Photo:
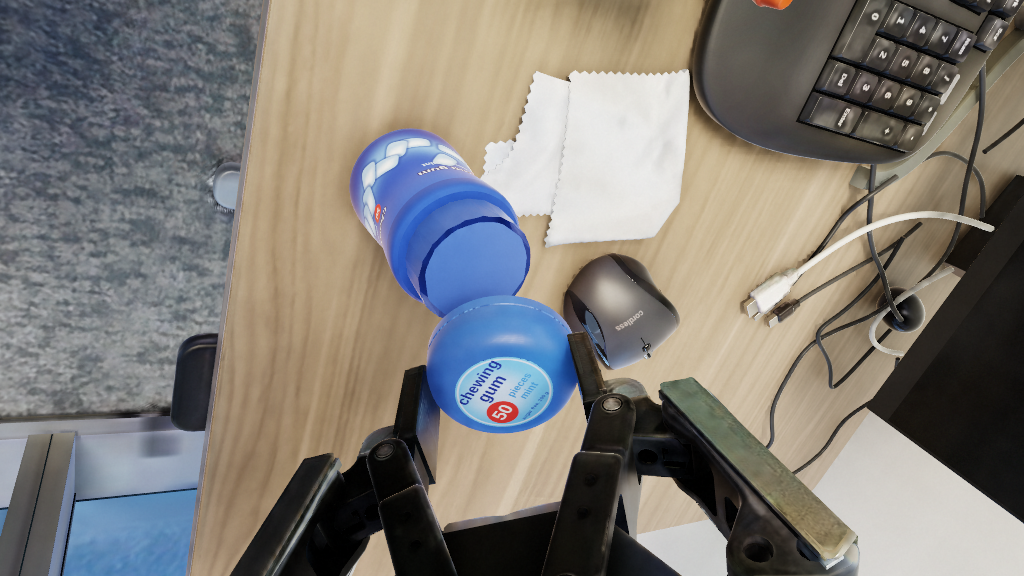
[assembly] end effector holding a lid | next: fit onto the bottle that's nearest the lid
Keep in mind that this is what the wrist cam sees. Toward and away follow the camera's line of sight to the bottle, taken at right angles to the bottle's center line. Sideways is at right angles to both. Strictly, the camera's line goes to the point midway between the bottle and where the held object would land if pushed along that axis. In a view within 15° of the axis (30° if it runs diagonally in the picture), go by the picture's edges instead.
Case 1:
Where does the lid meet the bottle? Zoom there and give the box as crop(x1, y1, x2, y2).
crop(320, 180, 600, 460)
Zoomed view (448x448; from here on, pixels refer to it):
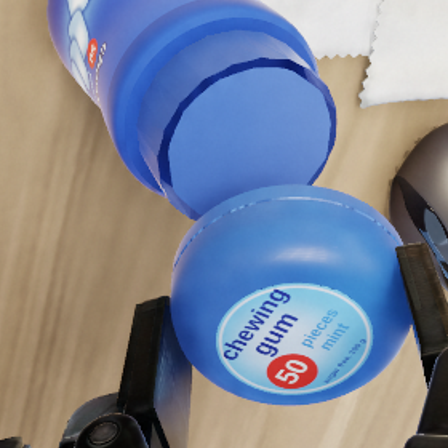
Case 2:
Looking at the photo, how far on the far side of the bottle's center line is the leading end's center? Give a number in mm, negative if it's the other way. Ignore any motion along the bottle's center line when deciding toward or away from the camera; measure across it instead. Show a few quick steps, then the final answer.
Leading end at [290, 276], bottle at [252, 147]
Gap along the axis ≈ 26.8 mm
Pushed straight on, it lands at [246, 214]
Its miss has a component of 49.8 px further from the camera
Scale that way ≈ 3.12 px/mm
Offset = 49.8 / 3.12 = 16.0 mm
Answer: 16.0
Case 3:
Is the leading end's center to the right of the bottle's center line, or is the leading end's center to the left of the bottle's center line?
left
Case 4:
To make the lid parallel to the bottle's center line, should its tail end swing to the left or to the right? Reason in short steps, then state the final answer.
Leading end at [290, 276]
20 mm back along its center line: [294, 339]
If it were straight, that would be at [329, 331]
The difference has a component of 32.6 px to the left
At about 4.7 px/mm, that's 32.6 / 4.7 = 6.9 mm
Its tail end leans asin(6.9 / 20) = 20° that way, so its leading end points to the right
Answer: right
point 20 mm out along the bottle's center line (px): [286, 190]
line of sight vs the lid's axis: 41°
